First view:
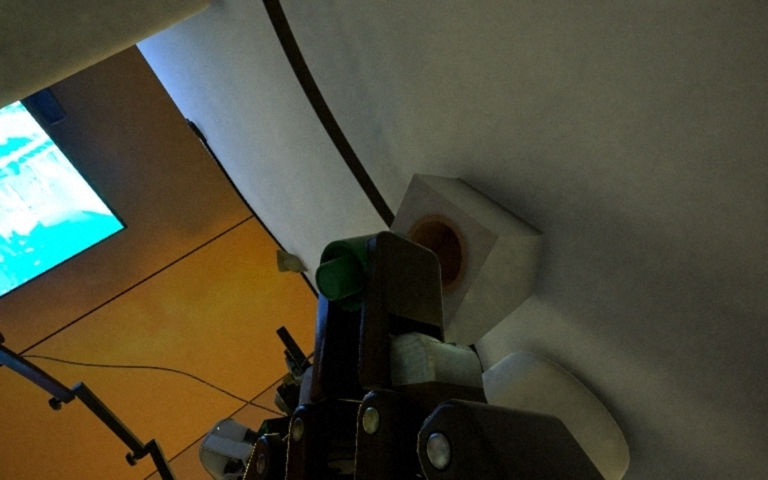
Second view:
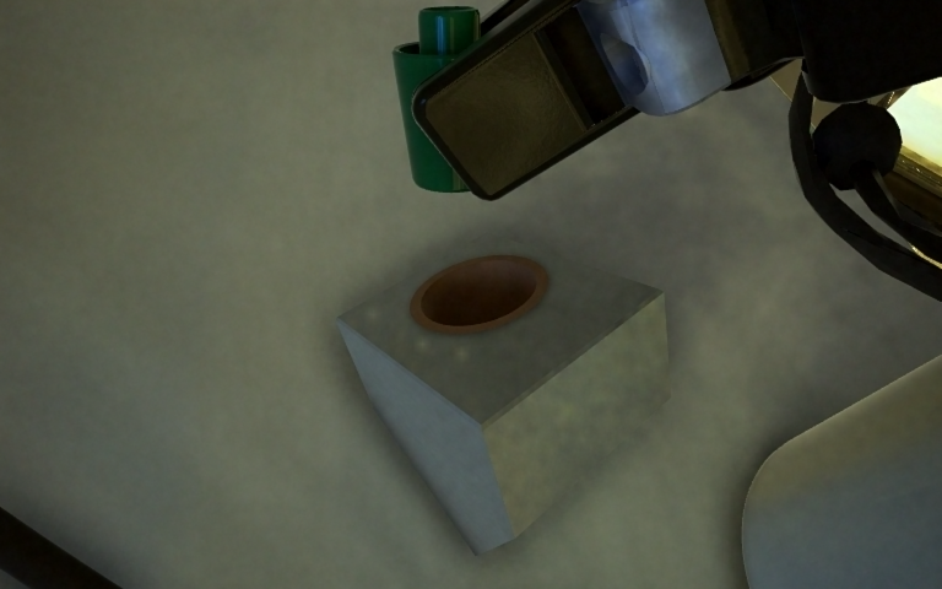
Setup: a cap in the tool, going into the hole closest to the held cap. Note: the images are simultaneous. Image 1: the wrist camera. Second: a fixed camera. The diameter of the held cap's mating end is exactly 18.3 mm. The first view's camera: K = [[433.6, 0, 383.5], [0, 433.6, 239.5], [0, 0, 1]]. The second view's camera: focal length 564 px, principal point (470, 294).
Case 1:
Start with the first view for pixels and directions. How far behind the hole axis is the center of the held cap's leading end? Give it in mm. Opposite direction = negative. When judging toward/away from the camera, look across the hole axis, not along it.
-4.6
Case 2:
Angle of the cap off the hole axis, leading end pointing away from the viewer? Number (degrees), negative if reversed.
3
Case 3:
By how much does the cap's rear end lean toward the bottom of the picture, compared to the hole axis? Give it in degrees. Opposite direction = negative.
12
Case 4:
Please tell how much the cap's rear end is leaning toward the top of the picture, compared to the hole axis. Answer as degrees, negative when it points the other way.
-12
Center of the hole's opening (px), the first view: (433, 255)
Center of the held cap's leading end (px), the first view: (397, 256)
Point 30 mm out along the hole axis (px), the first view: (366, 259)
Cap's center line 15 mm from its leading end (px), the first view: (362, 269)
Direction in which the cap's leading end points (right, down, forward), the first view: [0.66, -0.21, 0.72]
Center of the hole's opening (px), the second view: (478, 290)
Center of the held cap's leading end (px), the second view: (455, 177)
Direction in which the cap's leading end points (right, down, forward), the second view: [0.02, 0.86, 0.51]
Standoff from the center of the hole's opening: 21.7 mm
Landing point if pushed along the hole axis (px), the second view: (481, 278)
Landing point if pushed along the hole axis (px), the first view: (444, 253)
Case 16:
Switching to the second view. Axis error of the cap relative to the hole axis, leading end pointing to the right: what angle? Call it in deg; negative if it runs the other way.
-12
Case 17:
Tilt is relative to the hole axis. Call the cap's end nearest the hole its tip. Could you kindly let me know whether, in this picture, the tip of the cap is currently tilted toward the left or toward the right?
The tip is tilted toward the left.
